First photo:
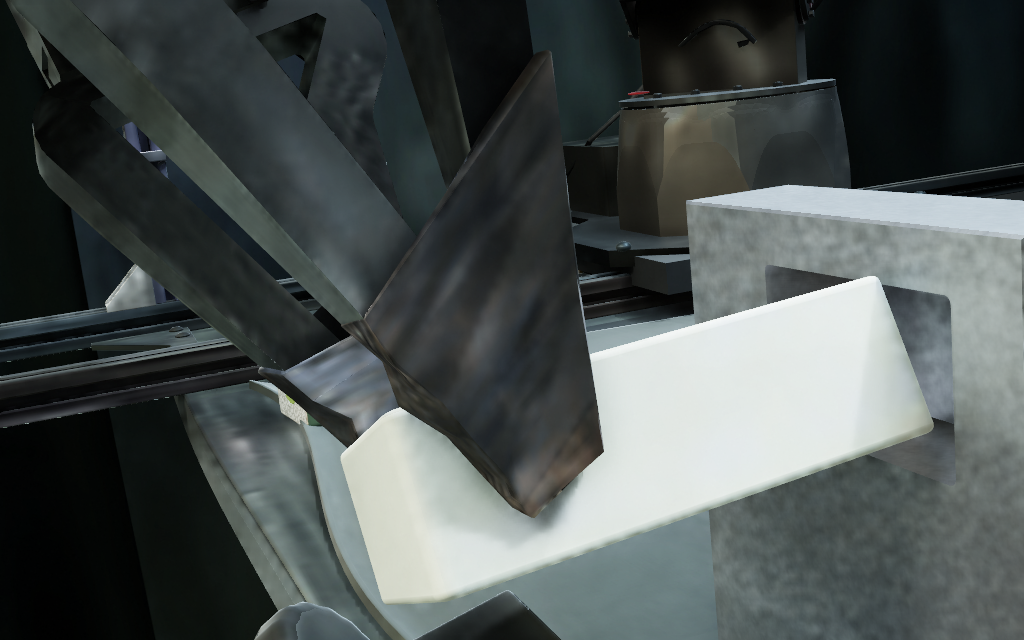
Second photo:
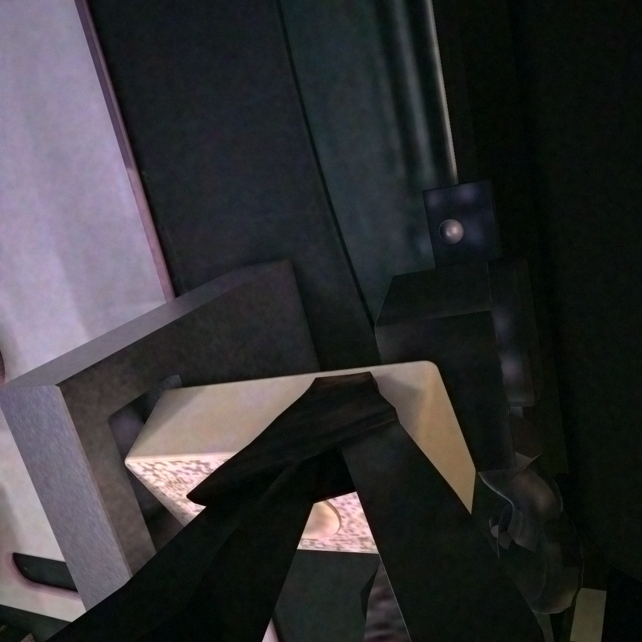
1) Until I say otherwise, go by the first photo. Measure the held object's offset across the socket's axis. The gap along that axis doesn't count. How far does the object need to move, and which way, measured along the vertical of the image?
1 mm toward the top

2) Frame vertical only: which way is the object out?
Toward the bottom

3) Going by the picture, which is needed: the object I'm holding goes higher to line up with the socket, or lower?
higher

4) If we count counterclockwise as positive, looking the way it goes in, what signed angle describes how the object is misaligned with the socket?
23°

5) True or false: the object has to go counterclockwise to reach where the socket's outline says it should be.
False.

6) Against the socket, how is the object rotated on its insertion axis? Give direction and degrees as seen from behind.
Anticlockwise 23°

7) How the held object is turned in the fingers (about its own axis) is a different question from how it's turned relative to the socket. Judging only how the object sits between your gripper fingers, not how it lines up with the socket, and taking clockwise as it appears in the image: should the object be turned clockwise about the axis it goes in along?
Yes

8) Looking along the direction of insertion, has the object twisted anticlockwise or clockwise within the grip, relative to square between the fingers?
anticlockwise

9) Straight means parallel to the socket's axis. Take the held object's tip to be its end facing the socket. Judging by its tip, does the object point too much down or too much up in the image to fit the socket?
up

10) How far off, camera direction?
2 mm too far from the camera.
